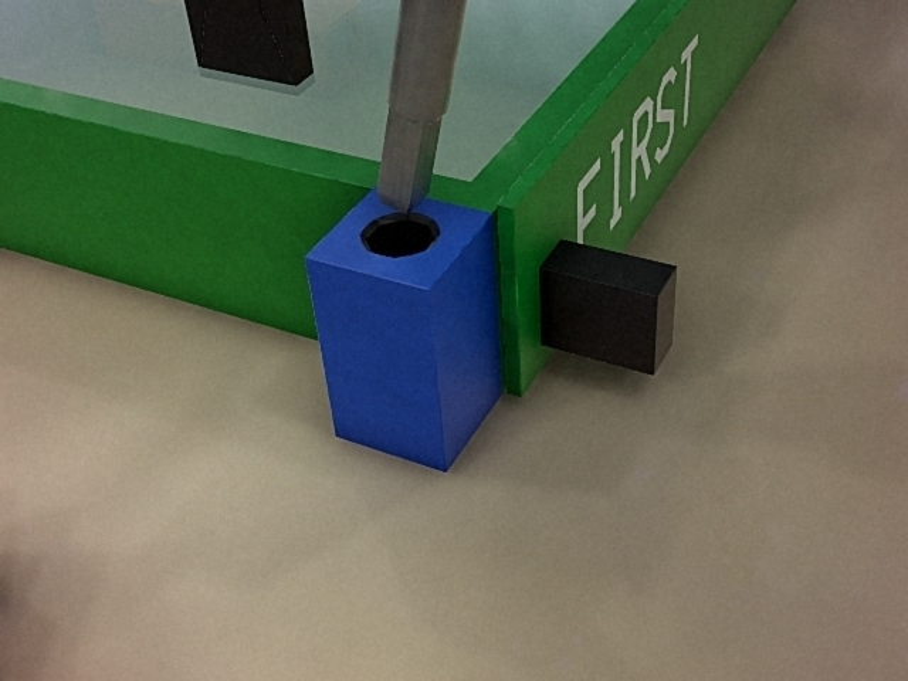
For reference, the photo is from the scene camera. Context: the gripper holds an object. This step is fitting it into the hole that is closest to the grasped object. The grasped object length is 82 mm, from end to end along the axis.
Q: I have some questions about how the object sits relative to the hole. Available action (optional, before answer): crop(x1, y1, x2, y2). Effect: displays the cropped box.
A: crop(240, 30, 510, 300)
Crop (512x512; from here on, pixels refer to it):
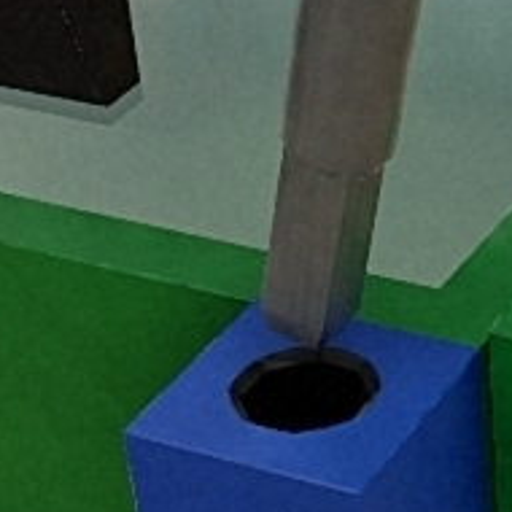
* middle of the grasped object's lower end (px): [306, 330]
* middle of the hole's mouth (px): [304, 388]
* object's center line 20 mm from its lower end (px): [333, 159]
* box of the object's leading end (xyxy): [261, 306, 350, 355]
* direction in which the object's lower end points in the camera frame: [-0.16, 0.80, 0.58]
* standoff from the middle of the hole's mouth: 3.9 mm
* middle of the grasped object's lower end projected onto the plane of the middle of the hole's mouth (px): [309, 361]
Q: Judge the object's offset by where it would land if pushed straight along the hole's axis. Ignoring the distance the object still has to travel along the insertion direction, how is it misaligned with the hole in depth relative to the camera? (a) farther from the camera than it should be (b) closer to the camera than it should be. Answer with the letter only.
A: a
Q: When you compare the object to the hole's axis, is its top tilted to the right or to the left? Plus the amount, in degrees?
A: 13.4 deg right
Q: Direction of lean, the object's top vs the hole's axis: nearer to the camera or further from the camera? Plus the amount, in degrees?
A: 1.8 deg further
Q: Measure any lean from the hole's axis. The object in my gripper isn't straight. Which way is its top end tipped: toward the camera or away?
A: Away from the camera.
